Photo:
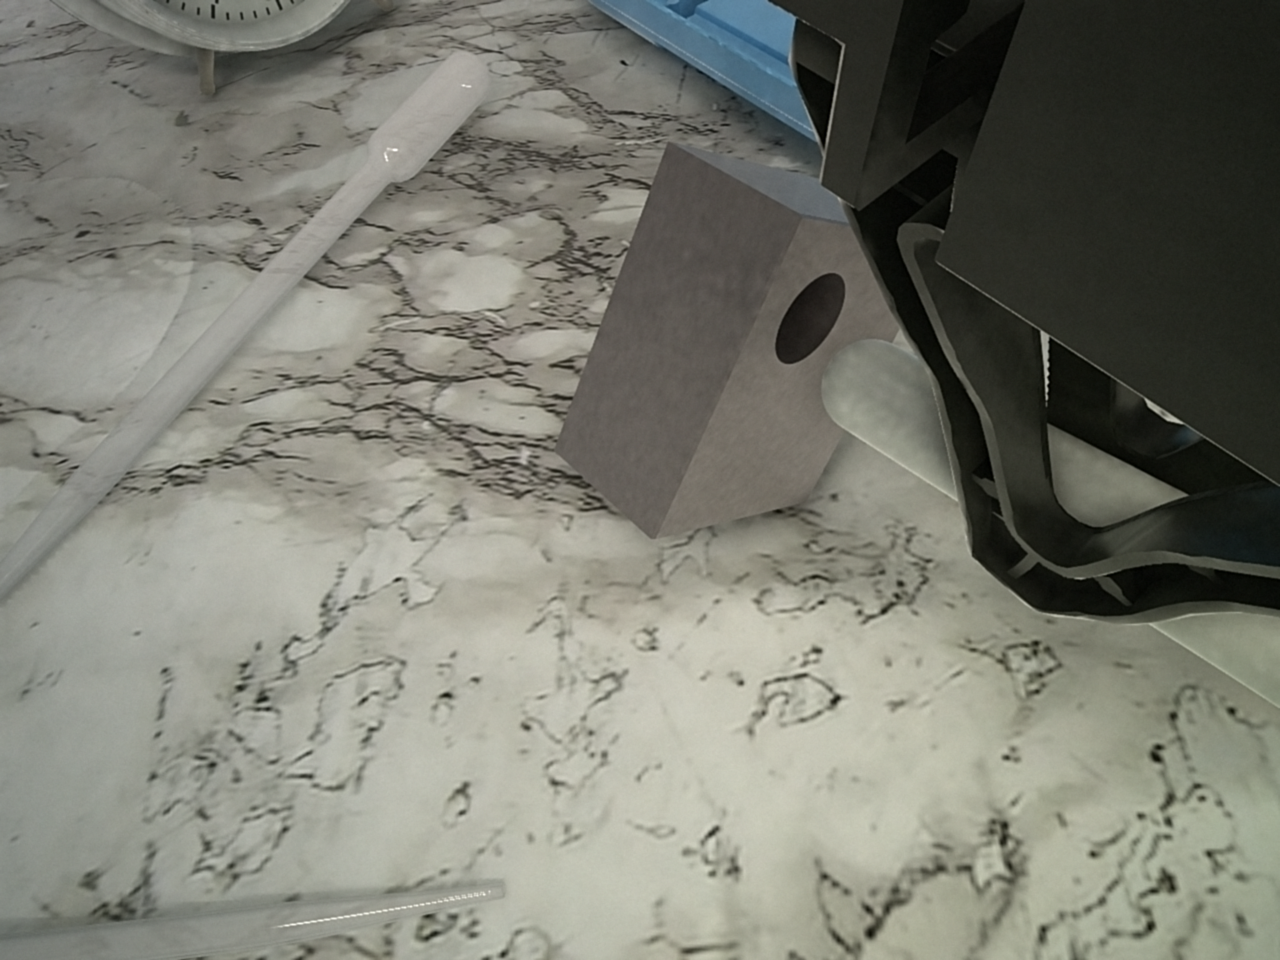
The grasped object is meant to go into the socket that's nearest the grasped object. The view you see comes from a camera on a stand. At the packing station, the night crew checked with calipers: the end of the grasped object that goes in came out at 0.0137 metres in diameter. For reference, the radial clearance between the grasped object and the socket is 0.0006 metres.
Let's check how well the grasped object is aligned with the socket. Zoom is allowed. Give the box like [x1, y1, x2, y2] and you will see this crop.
[640, 210, 1170, 740]
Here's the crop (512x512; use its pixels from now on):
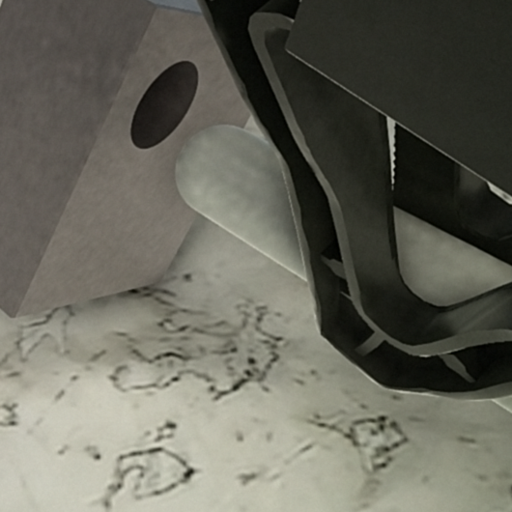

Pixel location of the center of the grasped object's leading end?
(186, 151)

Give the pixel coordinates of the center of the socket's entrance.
(165, 106)

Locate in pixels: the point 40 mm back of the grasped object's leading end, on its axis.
(433, 292)

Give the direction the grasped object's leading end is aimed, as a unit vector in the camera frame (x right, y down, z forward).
[-0.67, -0.52, 0.54]

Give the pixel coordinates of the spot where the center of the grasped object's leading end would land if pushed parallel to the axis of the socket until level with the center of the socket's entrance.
(154, 130)

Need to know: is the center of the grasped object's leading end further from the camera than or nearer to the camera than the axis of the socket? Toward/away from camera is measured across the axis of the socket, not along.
Further

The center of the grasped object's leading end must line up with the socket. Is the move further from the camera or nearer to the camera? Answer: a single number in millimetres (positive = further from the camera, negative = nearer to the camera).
-2

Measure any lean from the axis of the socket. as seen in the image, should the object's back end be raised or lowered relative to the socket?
it should be lowered.

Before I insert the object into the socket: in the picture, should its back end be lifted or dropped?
Dropped

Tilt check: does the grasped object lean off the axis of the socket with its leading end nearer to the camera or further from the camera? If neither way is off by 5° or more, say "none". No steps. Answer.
none

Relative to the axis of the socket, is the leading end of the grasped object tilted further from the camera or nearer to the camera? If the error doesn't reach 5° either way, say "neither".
neither
